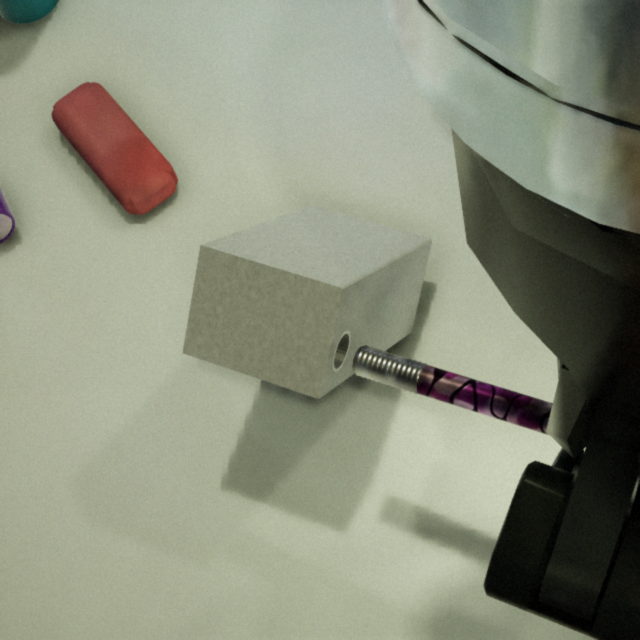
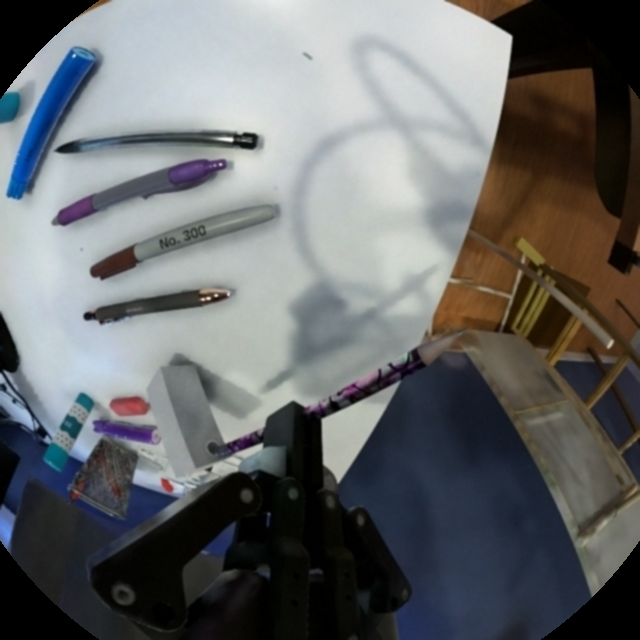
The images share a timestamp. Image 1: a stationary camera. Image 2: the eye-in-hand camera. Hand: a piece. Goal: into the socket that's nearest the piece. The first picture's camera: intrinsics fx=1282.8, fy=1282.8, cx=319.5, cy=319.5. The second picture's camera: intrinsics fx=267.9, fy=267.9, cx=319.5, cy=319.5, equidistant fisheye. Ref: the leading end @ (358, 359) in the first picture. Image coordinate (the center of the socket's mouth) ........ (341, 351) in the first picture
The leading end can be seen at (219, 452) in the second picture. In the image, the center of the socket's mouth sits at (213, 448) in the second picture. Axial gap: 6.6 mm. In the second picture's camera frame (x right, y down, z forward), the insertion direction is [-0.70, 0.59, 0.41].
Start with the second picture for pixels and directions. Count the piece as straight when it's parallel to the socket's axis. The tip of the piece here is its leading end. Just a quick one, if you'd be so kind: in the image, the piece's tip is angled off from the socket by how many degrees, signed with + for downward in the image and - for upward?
-3.8°
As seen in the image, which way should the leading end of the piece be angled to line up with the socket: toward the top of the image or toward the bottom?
bottom
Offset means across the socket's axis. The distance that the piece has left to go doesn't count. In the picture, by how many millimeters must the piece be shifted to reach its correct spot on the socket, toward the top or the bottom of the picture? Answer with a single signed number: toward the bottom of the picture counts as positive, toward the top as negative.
-4.7 mm
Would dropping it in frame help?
No
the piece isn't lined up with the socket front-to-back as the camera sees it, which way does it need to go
back, away from the camera
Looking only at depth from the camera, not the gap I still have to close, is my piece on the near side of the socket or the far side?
It's on the near side.
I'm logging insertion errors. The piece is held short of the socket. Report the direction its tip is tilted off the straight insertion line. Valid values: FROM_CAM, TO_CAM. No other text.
FROM_CAM
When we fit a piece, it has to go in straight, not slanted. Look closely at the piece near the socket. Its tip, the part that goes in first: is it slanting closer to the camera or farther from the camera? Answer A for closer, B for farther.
B
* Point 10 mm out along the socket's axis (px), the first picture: (375, 362)
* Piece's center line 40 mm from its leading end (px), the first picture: (500, 403)
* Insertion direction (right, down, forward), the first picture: [-0.91, -0.28, 0.31]
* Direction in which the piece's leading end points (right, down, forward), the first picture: [-0.88, -0.27, 0.39]
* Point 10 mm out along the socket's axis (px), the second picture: (219, 444)
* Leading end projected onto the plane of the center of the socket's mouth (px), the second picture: (215, 454)
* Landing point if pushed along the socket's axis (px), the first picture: (335, 352)
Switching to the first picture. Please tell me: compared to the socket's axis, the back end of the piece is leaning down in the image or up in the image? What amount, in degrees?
Up, 0.4°
